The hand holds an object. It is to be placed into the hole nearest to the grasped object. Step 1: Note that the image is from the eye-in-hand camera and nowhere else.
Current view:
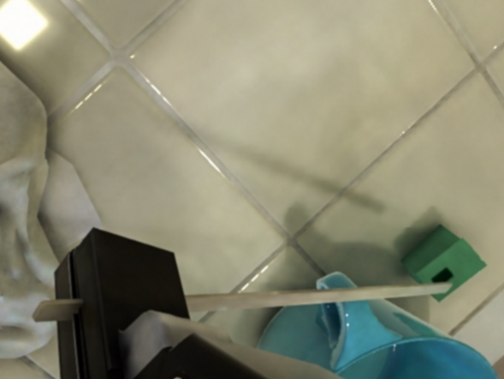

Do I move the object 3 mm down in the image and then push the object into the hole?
No. That move goes the wrong way. Tilt the object's tail end 27° right, pivoting on its leading end. Twist it 9° clockwise, as seen from its tail end. Shift the object 3 mm up in the image. Then push it straight in.
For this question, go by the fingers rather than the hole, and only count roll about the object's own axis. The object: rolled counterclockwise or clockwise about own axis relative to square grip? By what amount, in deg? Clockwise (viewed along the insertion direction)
counterclockwise, 8°
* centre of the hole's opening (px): (442, 277)
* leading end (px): (448, 287)
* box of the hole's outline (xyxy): [430, 266, 455, 289]
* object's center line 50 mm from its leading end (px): (381, 291)
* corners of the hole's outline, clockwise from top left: (430, 279), (447, 266), (455, 276), (438, 289)
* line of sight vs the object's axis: 24°
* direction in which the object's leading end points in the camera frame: [0.67, 0.15, 0.73]
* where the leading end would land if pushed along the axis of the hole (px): (443, 284)
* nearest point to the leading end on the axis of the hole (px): (447, 279)
